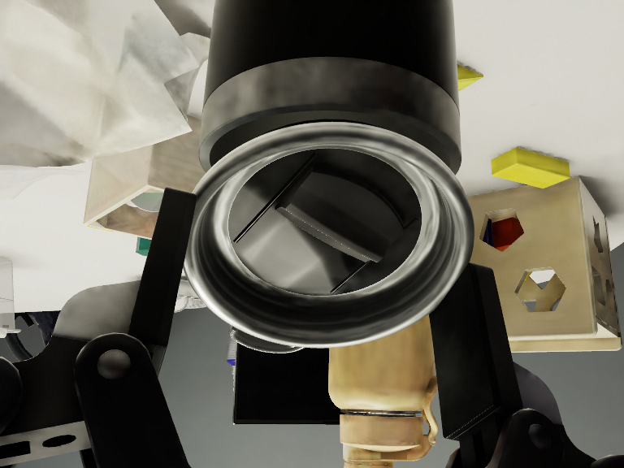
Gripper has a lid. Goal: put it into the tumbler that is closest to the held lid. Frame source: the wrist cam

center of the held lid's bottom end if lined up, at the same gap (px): (327, 232)
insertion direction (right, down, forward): [0.03, -0.96, 0.29]

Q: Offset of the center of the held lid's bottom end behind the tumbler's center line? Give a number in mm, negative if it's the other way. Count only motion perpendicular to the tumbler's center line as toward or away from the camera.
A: -5

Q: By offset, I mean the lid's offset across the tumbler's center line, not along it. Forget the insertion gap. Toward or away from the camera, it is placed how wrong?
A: Too much toward the camera
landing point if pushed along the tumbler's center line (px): (326, 161)
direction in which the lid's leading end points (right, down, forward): [-0.03, -0.66, 0.75]
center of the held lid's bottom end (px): (324, 226)
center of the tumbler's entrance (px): (328, 169)
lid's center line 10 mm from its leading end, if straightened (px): (323, 264)

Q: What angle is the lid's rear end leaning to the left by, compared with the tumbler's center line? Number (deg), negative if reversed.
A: -4

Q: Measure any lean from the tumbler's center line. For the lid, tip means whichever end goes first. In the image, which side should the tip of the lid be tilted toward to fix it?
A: Right
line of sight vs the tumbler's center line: 67 degrees
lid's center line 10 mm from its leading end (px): (326, 253)

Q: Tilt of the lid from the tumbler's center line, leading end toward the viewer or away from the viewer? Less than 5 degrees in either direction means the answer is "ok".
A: away

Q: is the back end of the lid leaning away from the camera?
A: no
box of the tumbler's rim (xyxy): [209, 111, 449, 208]
